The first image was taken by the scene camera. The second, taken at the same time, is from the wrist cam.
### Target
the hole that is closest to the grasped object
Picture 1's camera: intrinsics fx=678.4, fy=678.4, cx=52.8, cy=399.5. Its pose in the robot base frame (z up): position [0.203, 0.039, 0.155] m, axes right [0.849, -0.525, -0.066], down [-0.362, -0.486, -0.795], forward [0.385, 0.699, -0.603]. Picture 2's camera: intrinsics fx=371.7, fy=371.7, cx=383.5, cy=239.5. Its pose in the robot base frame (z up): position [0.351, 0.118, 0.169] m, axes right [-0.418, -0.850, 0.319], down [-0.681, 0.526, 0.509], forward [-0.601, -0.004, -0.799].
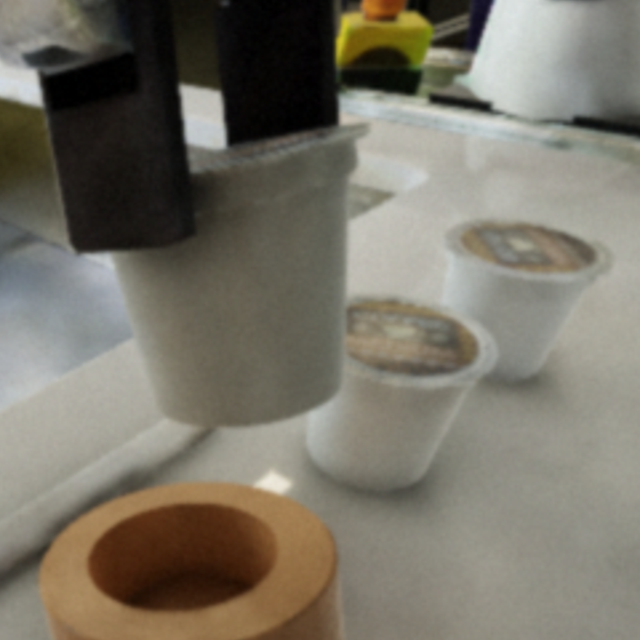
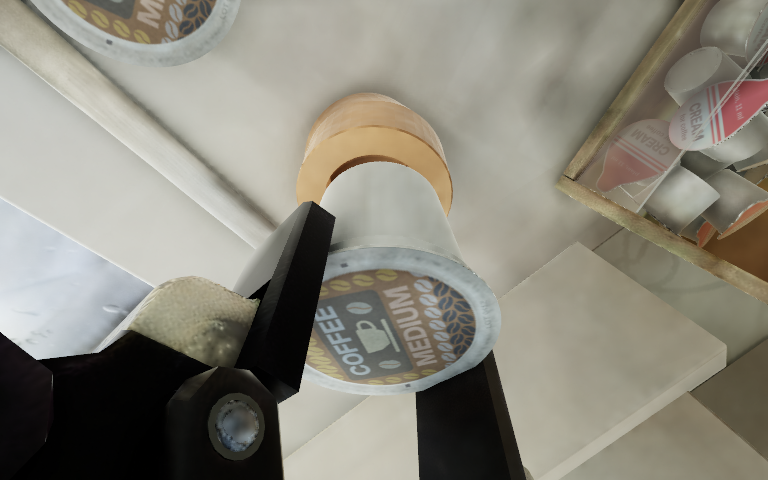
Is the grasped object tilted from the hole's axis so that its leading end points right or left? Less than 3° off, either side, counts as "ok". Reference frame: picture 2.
ok
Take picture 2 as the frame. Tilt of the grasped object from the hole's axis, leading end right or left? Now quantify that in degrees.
1° left
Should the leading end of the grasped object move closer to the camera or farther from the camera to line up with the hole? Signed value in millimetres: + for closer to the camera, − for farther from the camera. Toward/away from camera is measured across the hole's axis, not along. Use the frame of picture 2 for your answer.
-18
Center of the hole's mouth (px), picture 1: (179, 550)
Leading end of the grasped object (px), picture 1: (244, 390)
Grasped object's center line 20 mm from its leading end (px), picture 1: (232, 293)
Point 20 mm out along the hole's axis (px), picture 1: (165, 469)
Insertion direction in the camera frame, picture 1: [0.21, 0.92, 0.32]
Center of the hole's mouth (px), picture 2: (374, 201)
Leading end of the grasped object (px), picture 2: (380, 213)
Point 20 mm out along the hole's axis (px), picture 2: (373, 231)
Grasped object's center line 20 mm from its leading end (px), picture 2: (380, 257)
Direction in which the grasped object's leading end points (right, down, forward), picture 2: [-0.02, -0.64, 0.77]
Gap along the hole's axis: 34 mm
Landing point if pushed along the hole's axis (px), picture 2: (380, 161)
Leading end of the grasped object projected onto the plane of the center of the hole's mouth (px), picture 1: (263, 538)
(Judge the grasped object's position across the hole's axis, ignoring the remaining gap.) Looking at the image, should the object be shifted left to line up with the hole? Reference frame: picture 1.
Yes
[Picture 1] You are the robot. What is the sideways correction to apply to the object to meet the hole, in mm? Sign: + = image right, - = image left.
-18 mm
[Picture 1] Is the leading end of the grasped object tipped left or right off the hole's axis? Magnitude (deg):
0°
